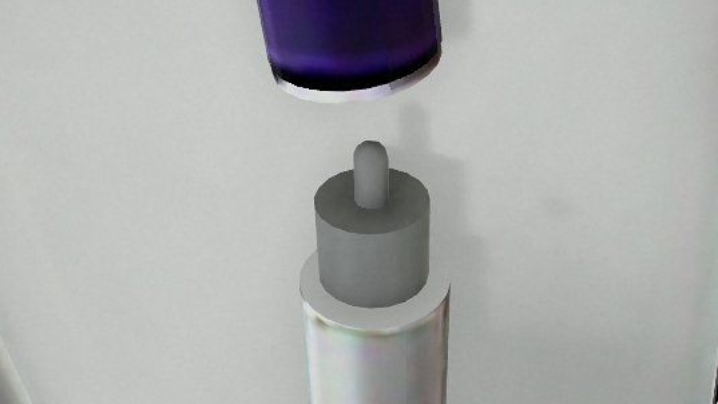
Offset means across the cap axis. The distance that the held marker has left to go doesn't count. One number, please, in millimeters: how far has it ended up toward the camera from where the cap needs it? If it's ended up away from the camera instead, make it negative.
+1.8 mm

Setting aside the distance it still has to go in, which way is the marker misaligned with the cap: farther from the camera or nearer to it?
Nearer

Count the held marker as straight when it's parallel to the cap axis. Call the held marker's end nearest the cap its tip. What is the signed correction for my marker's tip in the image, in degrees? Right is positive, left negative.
-6°

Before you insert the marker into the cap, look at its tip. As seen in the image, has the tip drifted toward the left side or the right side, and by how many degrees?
The right side, 6 degrees

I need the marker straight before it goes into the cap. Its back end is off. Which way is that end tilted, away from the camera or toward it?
Toward the camera.
